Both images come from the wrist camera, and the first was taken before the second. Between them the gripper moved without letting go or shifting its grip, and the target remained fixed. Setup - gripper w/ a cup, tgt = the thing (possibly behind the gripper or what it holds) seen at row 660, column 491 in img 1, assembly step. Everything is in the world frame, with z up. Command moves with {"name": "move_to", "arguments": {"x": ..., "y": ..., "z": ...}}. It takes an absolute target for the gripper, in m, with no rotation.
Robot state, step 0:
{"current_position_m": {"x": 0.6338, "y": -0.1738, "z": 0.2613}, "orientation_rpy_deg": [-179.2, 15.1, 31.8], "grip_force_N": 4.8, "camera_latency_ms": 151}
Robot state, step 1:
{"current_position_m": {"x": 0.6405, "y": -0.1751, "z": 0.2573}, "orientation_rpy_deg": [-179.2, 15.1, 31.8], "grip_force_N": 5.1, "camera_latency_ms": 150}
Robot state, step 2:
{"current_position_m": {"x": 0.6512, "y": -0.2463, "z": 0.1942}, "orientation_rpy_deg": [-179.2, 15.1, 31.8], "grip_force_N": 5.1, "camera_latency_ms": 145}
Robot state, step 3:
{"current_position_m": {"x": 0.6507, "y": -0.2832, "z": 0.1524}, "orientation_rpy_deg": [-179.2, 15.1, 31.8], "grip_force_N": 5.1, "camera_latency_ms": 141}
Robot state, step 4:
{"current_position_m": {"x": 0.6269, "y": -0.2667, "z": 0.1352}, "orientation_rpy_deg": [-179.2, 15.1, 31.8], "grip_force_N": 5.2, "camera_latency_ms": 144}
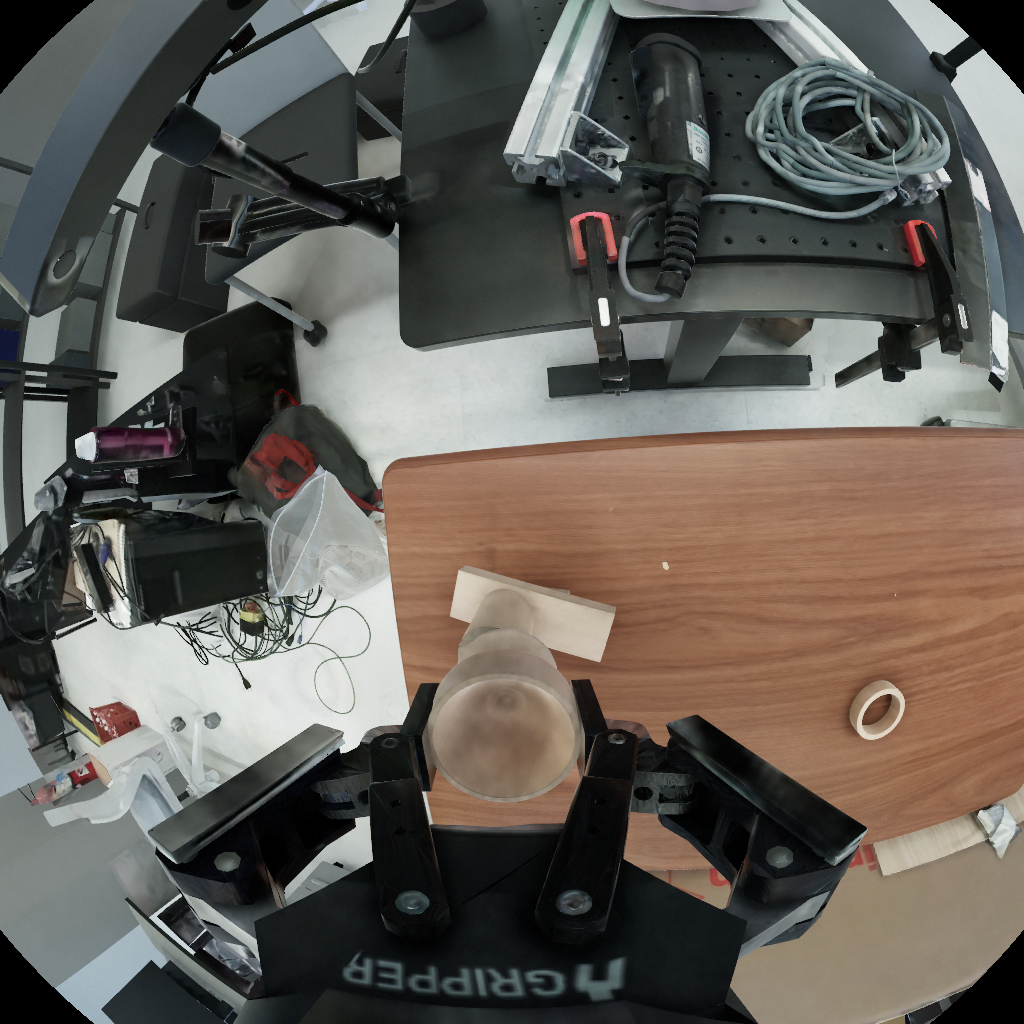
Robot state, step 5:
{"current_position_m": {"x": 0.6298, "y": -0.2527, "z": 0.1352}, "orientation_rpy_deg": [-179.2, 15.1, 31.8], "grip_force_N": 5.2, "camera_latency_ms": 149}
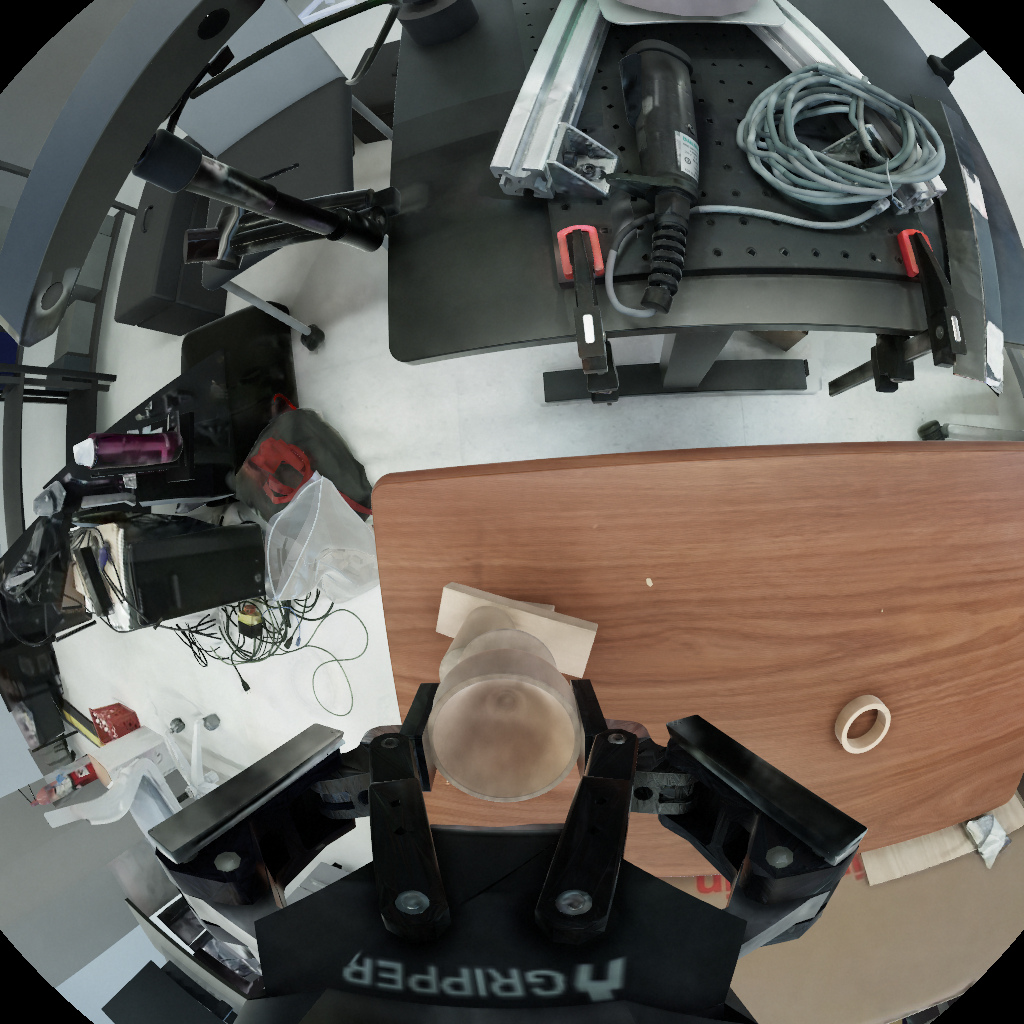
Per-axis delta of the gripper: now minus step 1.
{"x": -0.0107, "y": -0.0776, "z": -0.1221}
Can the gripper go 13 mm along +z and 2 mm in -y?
{"name": "move_to", "arguments": {"x": 0.6298, "y": -0.2547, "z": 0.1482}}
